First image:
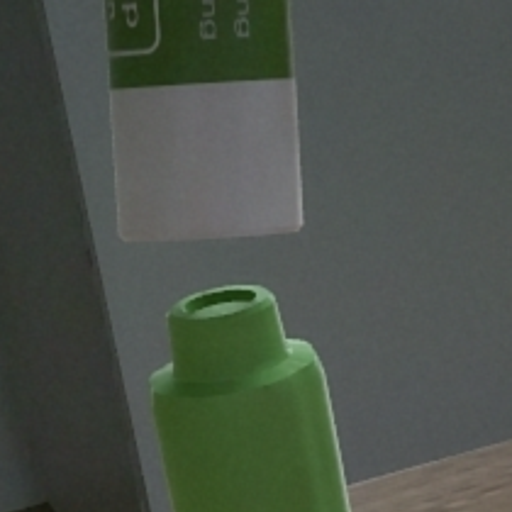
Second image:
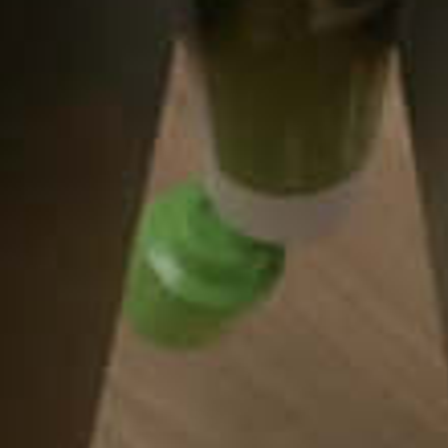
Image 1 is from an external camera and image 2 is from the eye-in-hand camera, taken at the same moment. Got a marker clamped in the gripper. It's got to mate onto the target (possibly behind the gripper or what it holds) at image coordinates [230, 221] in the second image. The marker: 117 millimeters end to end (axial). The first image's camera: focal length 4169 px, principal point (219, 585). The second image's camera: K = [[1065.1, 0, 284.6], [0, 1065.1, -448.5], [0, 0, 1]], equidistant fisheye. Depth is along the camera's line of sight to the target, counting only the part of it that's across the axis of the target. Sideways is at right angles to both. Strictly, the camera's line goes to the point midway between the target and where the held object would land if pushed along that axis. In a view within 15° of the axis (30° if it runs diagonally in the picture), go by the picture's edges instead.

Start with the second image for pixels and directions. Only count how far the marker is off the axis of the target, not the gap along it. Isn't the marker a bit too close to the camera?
No

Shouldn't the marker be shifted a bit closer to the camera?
Yes

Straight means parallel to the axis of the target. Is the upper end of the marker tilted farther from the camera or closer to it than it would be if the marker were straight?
closer

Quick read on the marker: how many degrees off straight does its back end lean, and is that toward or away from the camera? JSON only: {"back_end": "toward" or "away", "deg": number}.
{"back_end": "toward", "deg": 8}

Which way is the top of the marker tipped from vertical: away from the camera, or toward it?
toward

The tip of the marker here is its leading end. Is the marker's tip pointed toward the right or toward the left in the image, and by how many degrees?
Toward the right, 13°

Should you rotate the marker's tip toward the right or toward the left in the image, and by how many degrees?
Toward the left, 13°

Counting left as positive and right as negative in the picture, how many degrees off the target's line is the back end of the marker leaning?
13°

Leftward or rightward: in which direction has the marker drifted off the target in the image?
Rightward
